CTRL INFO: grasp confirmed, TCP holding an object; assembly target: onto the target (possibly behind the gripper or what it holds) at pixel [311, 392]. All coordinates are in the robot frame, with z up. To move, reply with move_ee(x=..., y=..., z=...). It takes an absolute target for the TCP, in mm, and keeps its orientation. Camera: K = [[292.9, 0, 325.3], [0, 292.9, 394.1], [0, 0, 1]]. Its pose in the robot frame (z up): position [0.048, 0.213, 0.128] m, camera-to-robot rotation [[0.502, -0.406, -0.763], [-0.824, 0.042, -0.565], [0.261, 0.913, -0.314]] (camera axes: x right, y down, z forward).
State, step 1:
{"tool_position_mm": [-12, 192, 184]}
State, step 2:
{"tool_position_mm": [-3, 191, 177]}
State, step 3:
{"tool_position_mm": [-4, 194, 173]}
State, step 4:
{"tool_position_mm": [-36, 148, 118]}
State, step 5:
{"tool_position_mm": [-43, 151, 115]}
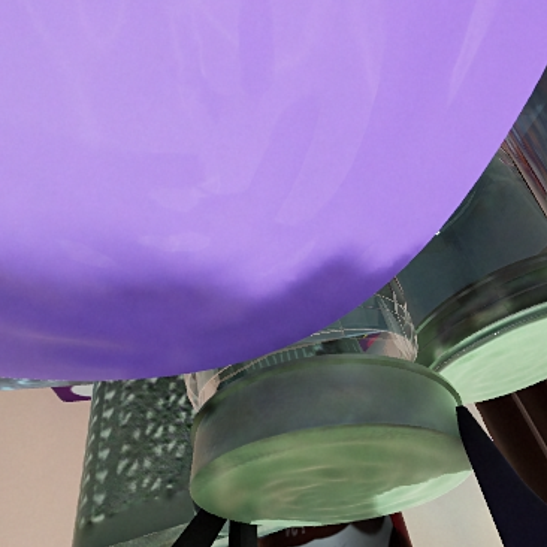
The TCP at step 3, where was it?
[-4, 194, 173]

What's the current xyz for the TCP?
[-43, 151, 115]

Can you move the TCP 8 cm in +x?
move_ee(x=37, y=151, z=115)
